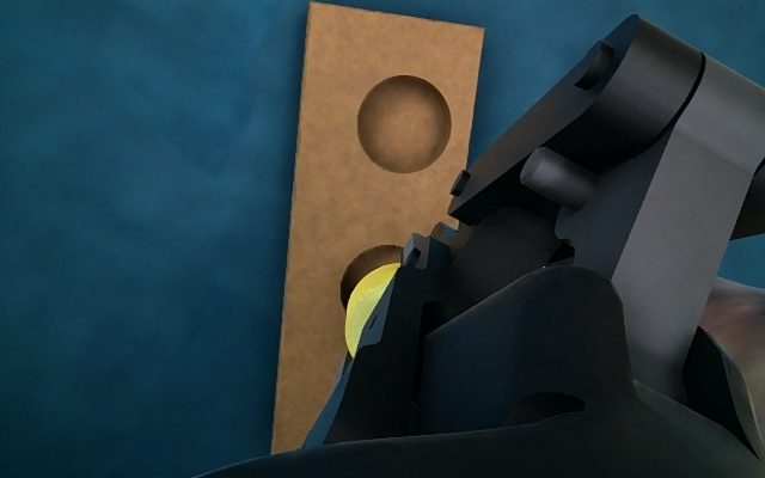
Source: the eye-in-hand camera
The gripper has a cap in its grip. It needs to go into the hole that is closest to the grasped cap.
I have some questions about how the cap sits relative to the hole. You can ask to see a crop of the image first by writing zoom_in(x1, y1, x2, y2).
zoom_in(220, 130, 490, 400)
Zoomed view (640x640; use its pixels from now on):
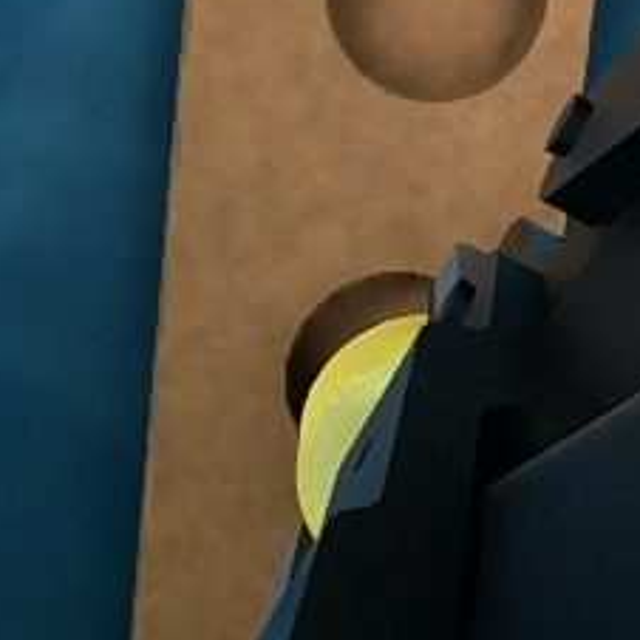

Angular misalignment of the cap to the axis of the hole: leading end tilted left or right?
Right

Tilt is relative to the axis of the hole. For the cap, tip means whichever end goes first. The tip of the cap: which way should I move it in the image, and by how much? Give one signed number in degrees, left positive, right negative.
9°

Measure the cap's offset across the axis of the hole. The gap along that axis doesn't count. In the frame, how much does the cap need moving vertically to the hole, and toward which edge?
3.5 mm, toward the bottom edge

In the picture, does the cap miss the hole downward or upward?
It misses upward in the picture.

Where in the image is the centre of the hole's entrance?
(393, 378)

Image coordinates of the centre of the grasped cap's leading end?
(429, 433)

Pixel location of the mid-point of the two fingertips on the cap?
(452, 452)

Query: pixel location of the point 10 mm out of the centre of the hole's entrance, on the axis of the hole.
(407, 399)

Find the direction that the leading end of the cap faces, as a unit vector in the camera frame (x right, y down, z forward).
[-0.02, -0.25, 0.97]

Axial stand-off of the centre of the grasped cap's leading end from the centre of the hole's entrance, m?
0.0352 m

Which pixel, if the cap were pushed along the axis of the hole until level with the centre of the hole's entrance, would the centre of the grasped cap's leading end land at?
(375, 355)
